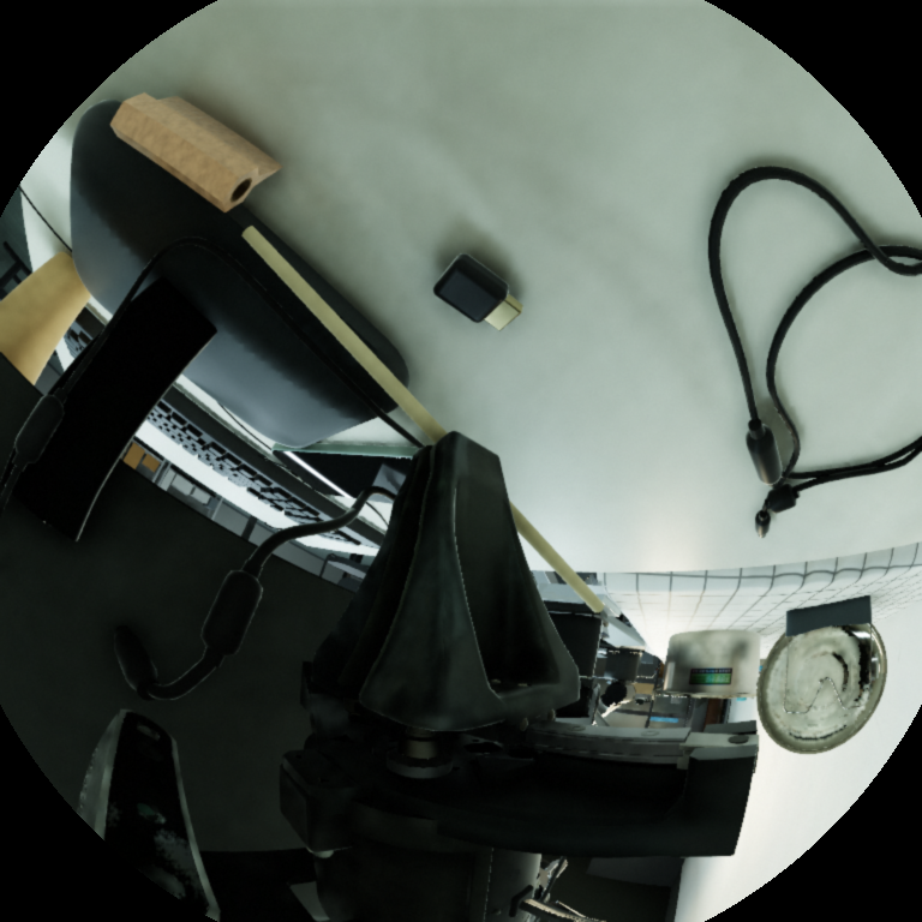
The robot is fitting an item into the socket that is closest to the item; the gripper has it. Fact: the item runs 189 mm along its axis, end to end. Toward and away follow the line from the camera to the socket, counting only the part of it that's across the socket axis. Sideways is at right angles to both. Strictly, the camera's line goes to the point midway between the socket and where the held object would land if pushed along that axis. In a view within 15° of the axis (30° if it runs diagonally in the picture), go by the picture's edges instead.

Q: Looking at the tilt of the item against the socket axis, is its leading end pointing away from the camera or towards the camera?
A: Away
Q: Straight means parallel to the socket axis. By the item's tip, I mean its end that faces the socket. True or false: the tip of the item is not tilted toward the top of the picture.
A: False
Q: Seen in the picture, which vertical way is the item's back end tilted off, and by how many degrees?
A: Down, 7°
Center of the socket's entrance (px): (241, 190)
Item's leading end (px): (248, 231)
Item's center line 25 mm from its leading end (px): (297, 285)
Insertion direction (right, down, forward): [-0.68, -0.52, -0.53]
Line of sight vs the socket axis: 67 degrees
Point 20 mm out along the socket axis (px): (287, 225)
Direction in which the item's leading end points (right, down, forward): [-0.64, -0.69, -0.34]
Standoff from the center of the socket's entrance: 1.1 cm
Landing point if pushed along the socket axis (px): (222, 212)
